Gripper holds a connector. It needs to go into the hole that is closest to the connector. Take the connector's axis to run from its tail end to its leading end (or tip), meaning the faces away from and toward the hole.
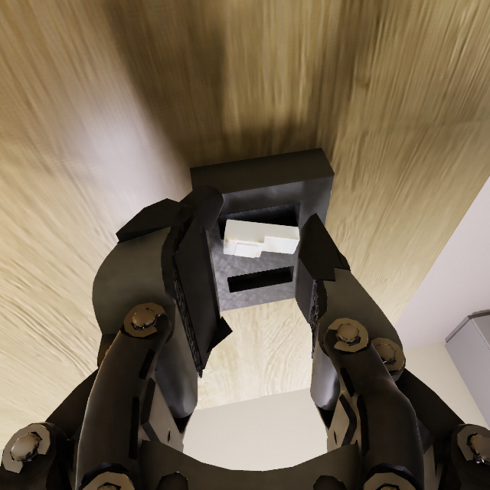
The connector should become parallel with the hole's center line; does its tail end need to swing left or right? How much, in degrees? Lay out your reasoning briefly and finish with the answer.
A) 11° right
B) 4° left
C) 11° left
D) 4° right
Leading end at (260, 230)
10 mm back along its center line: (261, 252)
If it were straight, that would be at (266, 252)
The difference has a component of 5.5 px left
At about 2.9 px/mm, that's 5.5 / 2.9 = 1.9 mm
Its tail end leans asin(1.9 / 10) = 11° that way, so its leading end points right
=> A

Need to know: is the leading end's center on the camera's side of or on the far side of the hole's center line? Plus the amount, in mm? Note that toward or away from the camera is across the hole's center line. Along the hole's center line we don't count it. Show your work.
Leading end at (260, 230), hole at (259, 221)
Gap along the axis ≈ 3.7 mm
Pushed straight in, it lands at (258, 222)
Its miss has a component of 1.0 px away from the camera
Scale that way ≈ 1.77 px/mm
Offset = 1.0 / 1.77 = 0.6 mm
=> Far side, 0.6 mm

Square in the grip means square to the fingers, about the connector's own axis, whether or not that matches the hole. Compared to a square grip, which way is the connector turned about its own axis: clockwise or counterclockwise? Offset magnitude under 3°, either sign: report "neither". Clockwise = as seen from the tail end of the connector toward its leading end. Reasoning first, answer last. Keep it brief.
Across its leading end, its midline runs from (225, 226) to (295, 234)
Square in the fingers, that would run from (225, 231) to (296, 229)
So it's rolled about 12° clockwise
=> Clockwise

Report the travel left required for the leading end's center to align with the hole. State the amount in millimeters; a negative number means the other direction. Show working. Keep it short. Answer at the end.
Leading end at (260, 230), hole at (259, 221)
Gap along the axis ≈ 3.7 mm
Pushed straight in, it lands at (258, 222)
Its miss has a component of 1.0 px left
Scale that way ≈ 2.73 px/mm
Offset = 1.0 / 2.73 = 0.4 mm
=> -0.4

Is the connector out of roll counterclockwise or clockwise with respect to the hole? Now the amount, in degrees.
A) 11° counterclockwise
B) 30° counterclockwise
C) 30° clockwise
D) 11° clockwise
D

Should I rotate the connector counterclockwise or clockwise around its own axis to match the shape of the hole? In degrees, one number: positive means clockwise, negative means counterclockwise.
-11

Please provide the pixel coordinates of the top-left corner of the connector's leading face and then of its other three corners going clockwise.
(226, 218), (298, 226), (292, 241), (224, 234)

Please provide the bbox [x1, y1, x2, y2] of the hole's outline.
[217, 202, 300, 239]

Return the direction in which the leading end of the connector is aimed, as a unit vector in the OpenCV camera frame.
[0.01, -0.79, 0.61]

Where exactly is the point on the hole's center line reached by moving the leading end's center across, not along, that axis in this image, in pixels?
(261, 229)
